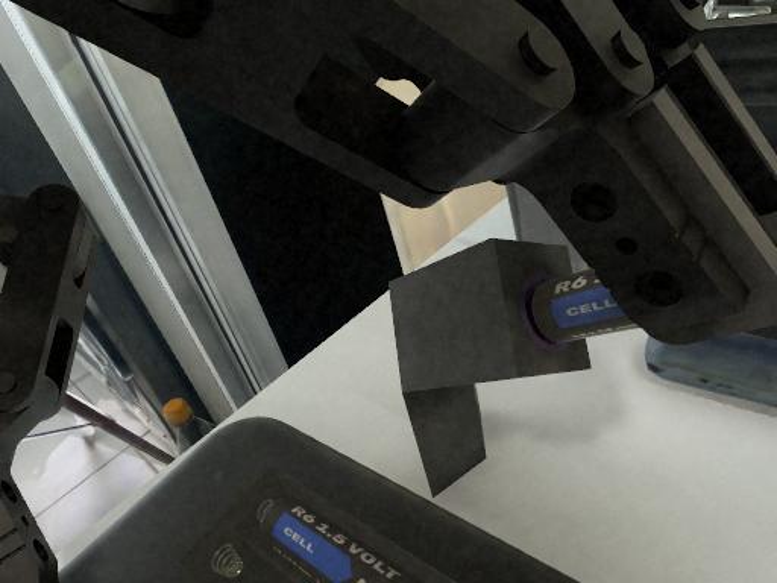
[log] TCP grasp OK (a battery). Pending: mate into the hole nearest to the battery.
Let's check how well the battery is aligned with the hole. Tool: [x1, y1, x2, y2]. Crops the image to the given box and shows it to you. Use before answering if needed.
[480, 240, 640, 400]
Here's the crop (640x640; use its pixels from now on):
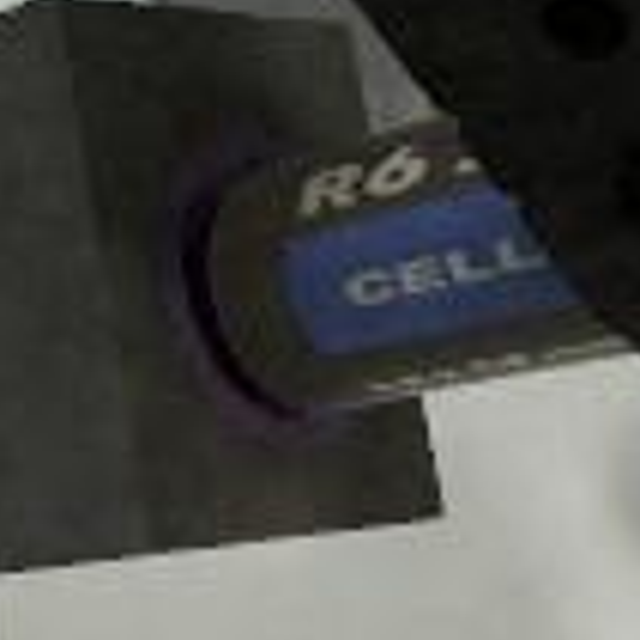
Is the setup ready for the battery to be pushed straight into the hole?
Yes. It's lined up and straight, so push it straight in.
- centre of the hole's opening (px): [272, 286]
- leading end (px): [285, 291]
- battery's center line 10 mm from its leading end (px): [439, 253]
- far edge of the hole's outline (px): [350, 267]
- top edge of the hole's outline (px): [237, 158]
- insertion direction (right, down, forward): [-0.56, 0.23, 0.80]
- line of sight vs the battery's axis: 54°
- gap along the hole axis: 0 mm
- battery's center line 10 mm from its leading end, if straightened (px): [439, 254]
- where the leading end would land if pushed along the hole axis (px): [279, 293]
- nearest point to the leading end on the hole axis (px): [279, 284]
